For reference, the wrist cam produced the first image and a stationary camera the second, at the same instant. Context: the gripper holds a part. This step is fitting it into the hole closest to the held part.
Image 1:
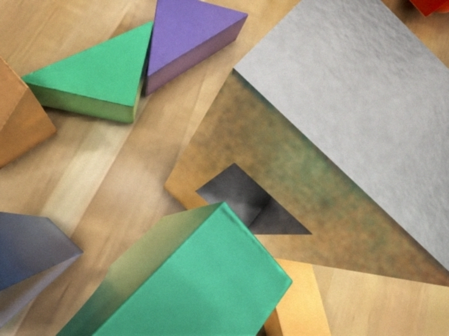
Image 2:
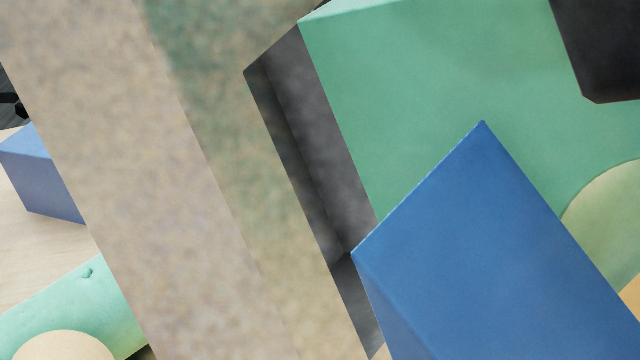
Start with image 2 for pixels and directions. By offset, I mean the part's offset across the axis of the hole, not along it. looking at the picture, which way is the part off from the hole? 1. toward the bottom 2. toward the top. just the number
2

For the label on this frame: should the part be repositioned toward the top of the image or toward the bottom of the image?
Bottom

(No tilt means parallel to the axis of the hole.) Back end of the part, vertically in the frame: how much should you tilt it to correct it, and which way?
3°, down

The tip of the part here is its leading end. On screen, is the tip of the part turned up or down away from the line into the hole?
down

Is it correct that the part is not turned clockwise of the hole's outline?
No

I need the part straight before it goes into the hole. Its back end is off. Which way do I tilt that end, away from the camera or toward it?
Away from the camera.

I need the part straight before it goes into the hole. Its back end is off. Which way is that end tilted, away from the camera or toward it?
Toward the camera.

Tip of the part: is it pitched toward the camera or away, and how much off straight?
Away, 9°

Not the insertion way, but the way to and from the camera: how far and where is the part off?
5.8 mm too close to the camera

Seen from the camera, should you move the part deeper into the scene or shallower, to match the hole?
Deeper

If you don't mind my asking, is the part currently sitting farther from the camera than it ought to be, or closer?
closer
